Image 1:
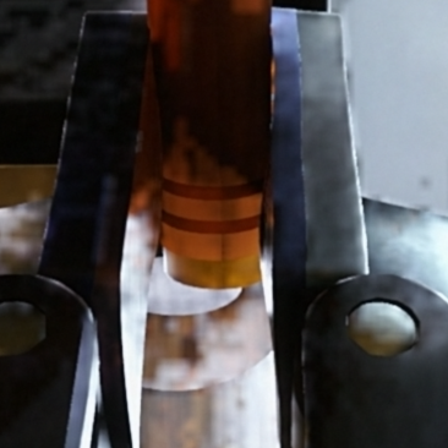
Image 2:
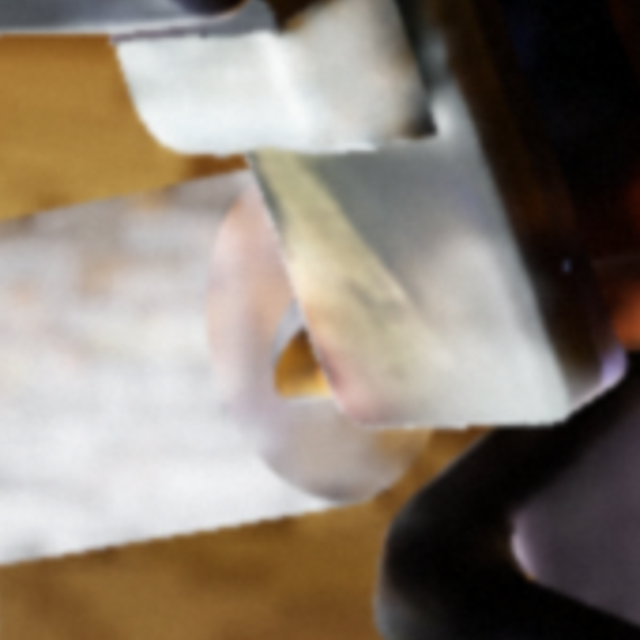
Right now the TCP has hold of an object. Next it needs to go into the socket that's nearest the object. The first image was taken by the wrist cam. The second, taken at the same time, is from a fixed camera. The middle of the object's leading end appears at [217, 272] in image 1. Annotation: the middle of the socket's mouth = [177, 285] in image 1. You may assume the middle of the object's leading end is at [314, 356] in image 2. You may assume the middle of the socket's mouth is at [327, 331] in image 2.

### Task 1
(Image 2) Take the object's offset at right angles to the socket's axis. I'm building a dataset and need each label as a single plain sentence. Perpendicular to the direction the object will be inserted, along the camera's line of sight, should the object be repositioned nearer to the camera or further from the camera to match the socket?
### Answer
It should be repositioned further from the camera.
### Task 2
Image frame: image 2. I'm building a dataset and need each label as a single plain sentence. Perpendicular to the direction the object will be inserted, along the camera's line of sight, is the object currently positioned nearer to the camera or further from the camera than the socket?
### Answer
It is positioned nearer to the camera.
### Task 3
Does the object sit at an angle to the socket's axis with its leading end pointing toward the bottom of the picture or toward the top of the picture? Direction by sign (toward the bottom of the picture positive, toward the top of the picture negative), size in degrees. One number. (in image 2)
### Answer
-1
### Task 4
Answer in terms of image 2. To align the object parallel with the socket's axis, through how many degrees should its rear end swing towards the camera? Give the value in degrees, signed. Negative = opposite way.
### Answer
0
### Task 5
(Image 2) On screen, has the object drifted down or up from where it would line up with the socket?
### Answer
Down
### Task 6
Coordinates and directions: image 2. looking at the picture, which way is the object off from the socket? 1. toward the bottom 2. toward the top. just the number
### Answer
1
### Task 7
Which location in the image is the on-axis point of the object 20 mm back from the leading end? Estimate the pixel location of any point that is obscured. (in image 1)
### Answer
[213, 135]
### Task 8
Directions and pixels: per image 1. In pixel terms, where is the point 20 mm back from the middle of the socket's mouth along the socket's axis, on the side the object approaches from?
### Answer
[169, 151]
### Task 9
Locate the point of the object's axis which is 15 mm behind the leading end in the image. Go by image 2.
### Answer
[460, 331]
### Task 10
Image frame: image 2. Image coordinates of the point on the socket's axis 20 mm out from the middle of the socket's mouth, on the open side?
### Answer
[521, 294]
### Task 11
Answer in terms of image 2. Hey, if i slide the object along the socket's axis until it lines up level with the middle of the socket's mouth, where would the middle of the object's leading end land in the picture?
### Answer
[295, 359]
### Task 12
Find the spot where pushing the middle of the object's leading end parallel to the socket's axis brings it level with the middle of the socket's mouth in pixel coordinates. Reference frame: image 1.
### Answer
[217, 284]
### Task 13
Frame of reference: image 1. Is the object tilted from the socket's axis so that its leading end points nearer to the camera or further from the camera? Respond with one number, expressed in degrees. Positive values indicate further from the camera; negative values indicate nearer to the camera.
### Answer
-1
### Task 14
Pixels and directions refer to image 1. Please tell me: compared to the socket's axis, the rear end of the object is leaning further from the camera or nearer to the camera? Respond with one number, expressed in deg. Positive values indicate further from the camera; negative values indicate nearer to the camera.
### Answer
1
